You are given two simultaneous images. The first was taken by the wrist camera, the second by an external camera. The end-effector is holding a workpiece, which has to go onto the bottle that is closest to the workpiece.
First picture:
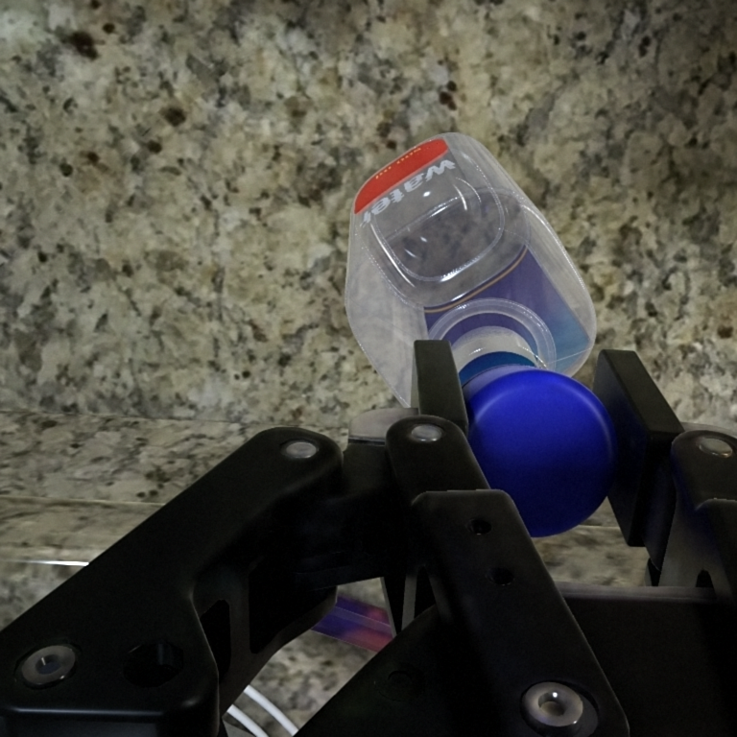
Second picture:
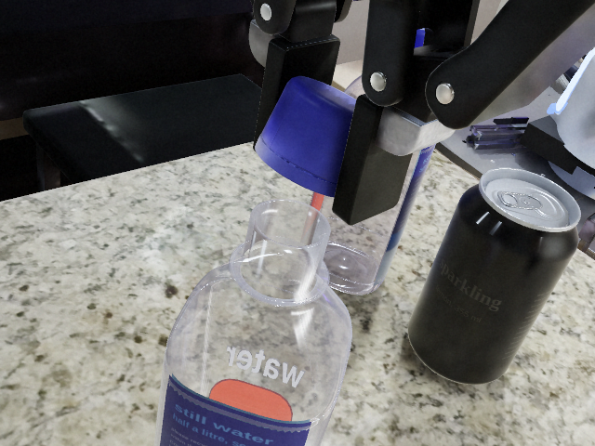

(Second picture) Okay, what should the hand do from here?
Tilt the workpiece's rear end 14° to the left and 16° nearer to the camera, pivoting on its leading end. Then guide it straight on.
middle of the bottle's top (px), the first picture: (498, 396)
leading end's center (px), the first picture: (512, 440)
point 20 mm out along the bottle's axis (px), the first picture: (512, 438)
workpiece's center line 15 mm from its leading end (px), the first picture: (527, 449)
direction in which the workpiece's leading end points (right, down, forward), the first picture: [-0.01, -0.03, 1.00]
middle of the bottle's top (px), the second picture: (290, 223)
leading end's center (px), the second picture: (302, 170)
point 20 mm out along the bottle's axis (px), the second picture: (303, 168)
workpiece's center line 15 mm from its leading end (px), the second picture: (326, 124)
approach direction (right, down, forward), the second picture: [-0.19, 0.78, 0.59]
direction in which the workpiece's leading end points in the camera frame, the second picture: [-0.45, 0.83, 0.34]
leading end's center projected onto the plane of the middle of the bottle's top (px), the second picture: (289, 223)
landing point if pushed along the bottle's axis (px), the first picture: (499, 399)
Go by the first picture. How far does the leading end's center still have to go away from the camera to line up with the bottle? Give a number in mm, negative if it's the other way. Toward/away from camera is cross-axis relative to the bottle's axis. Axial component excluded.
-1
